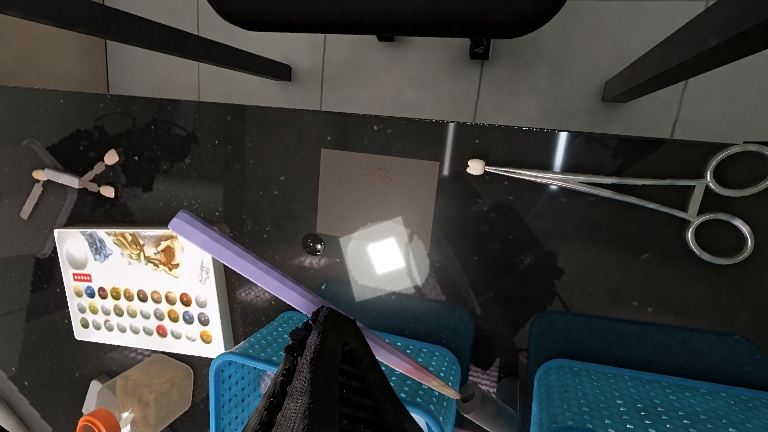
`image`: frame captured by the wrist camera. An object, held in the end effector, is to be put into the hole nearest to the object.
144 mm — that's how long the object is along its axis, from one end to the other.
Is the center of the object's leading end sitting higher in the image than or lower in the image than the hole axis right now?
Lower
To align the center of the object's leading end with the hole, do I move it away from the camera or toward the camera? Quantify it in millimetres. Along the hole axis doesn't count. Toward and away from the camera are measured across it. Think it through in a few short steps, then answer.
Leading end at [459, 397], hole at [468, 398]
Gap along the axis ≈ 1.6 mm
Pushed straight in, it lands at [461, 399]
Its miss has a component of 6.0 px away from the camera
Scale that way ≈ 1.73 px/mm
Offset = 6.0 / 1.73 = 3.5 mm
Answer: 3.5 mm toward
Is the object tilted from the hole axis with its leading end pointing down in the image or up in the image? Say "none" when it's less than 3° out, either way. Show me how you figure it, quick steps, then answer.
Leading end at [459, 397]
50 mm back along its center line: [383, 350]
If it were straight, that would be at [384, 349]
The difference has a component of 1.7 px down in the image
At about 2.53 px/mm, that's 1.7 / 2.53 = 0.7 mm
Its back end leans asin(0.7 / 50) = 1° that way, so its leading end points up in the image
Answer: none
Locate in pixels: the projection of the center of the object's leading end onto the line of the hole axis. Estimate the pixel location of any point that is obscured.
[466, 397]
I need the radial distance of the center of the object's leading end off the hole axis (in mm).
4.1
